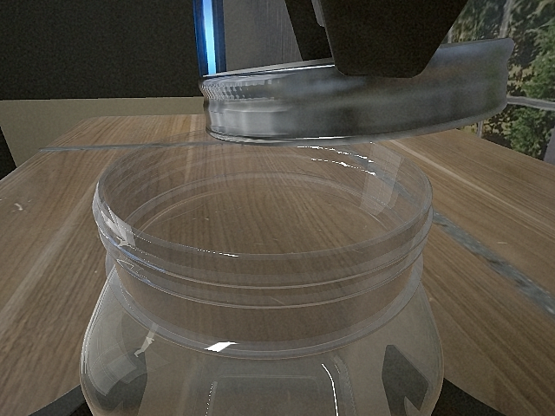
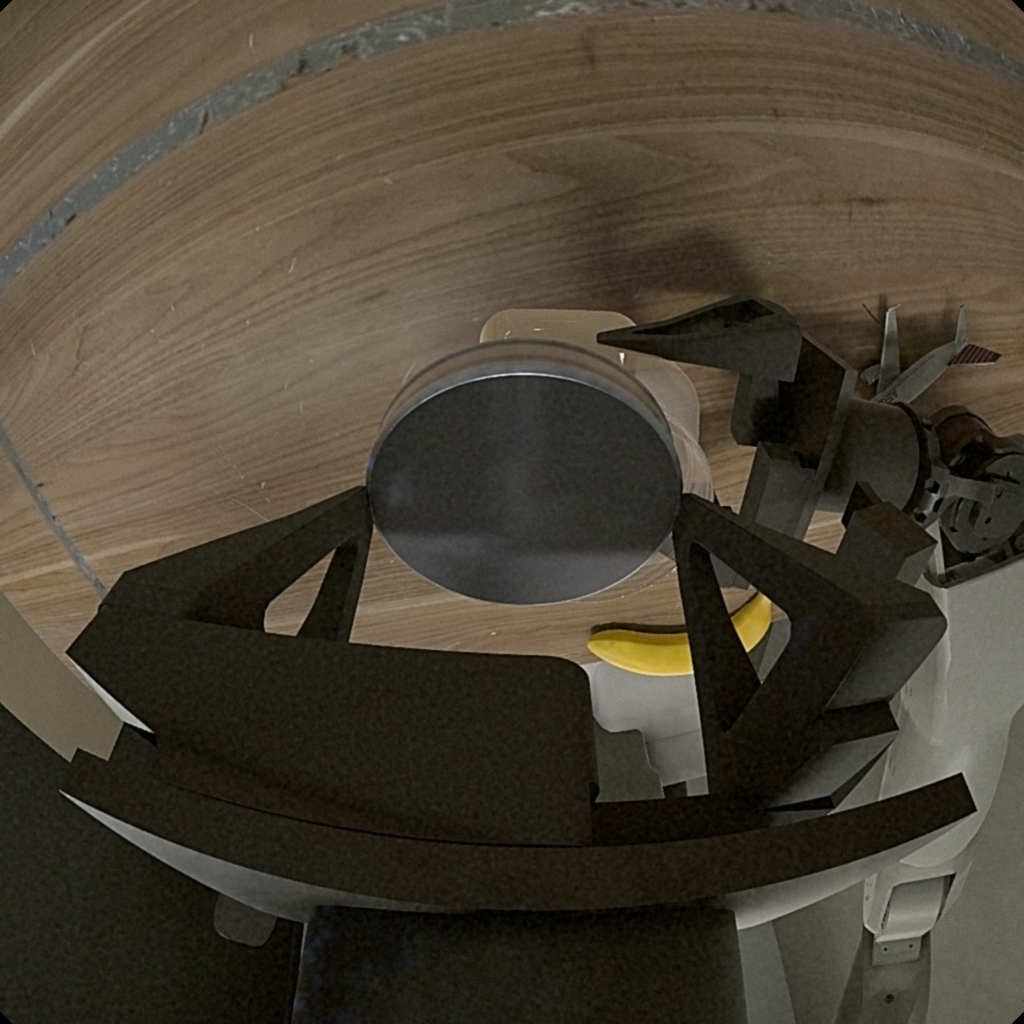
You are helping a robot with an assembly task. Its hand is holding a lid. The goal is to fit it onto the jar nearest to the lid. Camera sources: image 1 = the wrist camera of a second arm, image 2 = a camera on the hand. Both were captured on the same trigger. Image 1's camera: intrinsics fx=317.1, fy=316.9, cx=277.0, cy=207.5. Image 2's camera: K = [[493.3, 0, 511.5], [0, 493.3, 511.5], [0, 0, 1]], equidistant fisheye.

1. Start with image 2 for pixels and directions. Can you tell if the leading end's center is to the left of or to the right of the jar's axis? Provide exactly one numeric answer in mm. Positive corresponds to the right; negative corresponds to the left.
-20
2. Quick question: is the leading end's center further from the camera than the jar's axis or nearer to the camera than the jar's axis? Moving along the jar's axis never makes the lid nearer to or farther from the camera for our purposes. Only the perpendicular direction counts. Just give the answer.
nearer
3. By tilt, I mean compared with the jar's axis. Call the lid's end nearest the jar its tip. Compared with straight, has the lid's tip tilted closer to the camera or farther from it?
Closer to the camera.
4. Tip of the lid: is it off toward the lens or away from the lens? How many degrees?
Toward the lens, 7°
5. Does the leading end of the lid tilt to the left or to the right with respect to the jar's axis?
right
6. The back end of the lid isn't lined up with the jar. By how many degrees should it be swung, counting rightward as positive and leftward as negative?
+6°
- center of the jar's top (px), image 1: [266, 163]
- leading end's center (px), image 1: [341, 110]
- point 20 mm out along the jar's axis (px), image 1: [267, 79]
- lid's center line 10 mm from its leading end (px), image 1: [340, 76]
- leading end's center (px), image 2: [524, 476]
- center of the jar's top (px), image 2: [603, 522]
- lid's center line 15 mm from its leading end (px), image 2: [523, 513]
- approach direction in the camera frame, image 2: [-0.04, -0.59, 0.81]
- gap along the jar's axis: 8 mm
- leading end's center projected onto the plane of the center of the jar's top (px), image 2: [522, 462]
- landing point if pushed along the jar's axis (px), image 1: [338, 135]
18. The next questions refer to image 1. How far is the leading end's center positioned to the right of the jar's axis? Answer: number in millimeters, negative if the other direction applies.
20
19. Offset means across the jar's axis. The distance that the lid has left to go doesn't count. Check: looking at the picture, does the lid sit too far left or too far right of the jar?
Too far right
